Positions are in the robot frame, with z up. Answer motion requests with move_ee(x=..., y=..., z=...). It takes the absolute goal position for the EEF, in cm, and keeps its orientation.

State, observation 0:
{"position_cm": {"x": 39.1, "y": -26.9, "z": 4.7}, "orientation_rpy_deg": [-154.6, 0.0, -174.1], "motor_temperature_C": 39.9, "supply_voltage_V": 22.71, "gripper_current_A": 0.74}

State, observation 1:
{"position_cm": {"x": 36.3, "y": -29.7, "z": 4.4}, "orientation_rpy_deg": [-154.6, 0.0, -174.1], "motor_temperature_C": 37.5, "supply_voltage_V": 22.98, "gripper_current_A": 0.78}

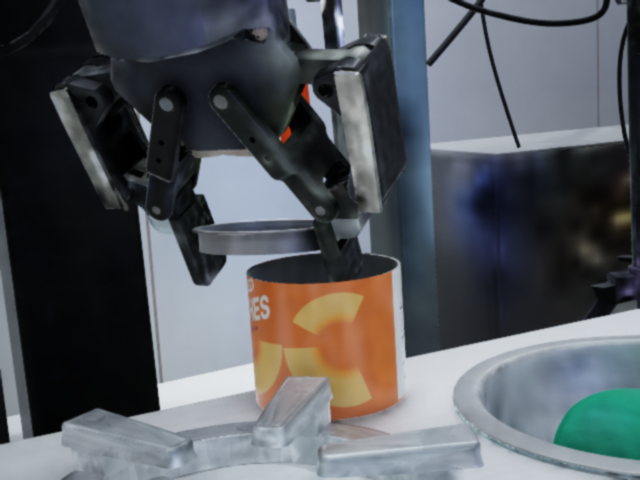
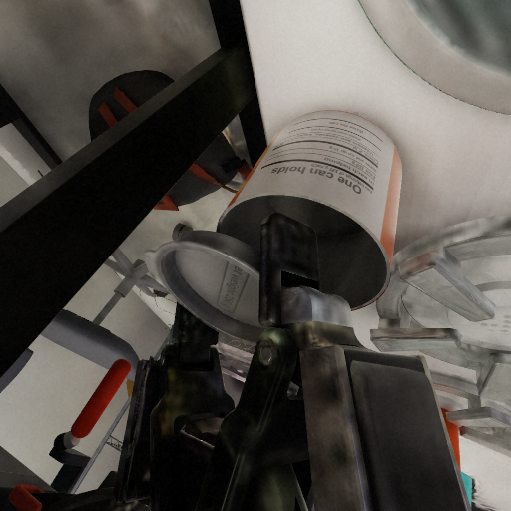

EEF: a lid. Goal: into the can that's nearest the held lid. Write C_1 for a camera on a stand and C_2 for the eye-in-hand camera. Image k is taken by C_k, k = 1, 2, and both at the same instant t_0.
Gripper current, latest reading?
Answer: 0.78 A
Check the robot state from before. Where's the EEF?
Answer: {"x": 36.3, "y": -29.7, "z": 4.4}
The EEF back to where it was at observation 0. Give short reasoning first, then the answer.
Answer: Now at {"x": 36.3, "y": -29.7, "z": 4.4}
Move by {"x": 2.8, "y": 2.8, "z": 0.3}
x: 36.3 + 2.8 = 39.1
y: -29.7 + 2.8 = -26.9
z: 4.4 + 0.3 = 4.7
Final answer: move_ee(x=39.1, y=-26.9, z=4.7)
